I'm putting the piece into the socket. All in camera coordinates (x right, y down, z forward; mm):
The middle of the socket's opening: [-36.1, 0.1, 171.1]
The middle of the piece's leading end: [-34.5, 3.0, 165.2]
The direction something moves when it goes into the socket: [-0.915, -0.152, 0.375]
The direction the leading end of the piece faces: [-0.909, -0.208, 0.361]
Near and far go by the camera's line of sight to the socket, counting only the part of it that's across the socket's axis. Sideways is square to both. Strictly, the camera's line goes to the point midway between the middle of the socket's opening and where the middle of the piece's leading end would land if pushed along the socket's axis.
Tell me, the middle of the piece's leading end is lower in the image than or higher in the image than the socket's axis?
lower
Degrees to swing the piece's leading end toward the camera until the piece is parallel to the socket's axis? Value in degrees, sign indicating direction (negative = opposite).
-1
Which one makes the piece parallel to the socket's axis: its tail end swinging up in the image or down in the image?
up
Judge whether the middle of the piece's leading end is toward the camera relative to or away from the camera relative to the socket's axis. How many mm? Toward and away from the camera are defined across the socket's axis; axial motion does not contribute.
4.6 mm toward
